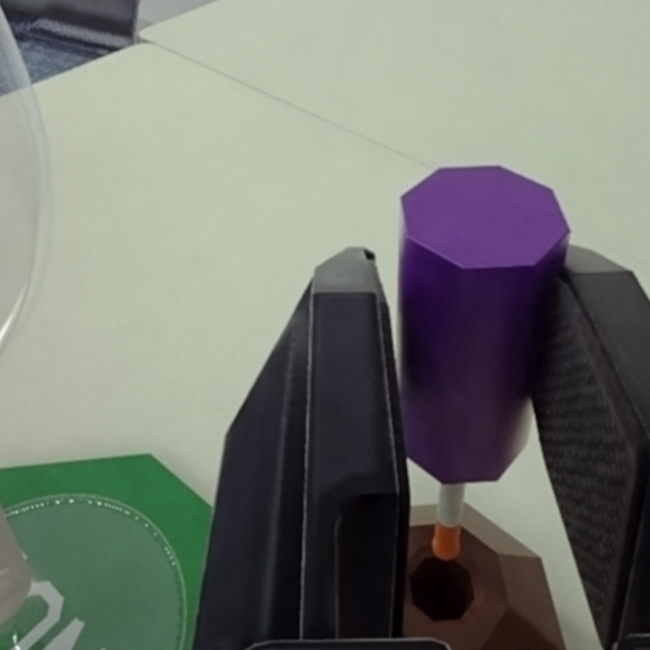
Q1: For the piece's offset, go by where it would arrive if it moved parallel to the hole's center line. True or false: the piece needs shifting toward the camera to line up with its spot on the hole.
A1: True
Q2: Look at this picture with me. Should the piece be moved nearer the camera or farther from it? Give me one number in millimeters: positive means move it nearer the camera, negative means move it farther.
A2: +1.9 mm
